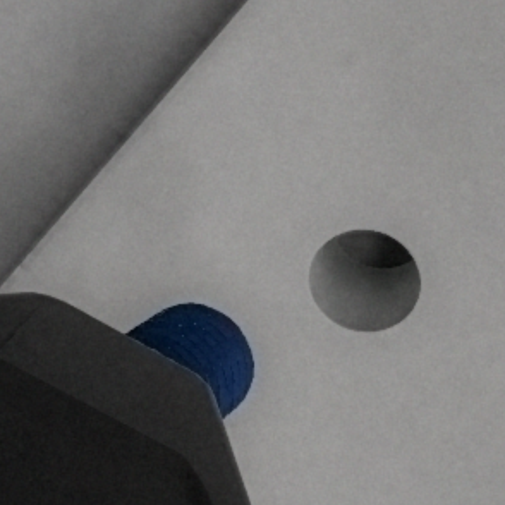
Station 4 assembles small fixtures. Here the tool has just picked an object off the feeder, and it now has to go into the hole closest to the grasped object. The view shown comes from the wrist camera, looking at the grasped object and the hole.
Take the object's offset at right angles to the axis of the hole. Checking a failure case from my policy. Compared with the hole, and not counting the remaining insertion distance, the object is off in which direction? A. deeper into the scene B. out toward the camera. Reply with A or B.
B
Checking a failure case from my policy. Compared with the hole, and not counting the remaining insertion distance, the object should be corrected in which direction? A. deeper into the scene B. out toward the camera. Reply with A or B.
A
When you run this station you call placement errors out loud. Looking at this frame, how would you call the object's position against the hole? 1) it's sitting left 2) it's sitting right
1
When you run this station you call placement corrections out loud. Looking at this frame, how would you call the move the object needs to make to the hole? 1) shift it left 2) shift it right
2
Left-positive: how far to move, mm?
-9.3 mm
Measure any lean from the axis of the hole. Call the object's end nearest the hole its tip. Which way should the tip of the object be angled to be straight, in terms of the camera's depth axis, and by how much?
Toward the camera, 4°
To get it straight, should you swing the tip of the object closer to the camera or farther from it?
closer
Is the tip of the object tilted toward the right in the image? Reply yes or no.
yes
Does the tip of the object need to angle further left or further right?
Further left
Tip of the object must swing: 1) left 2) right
1
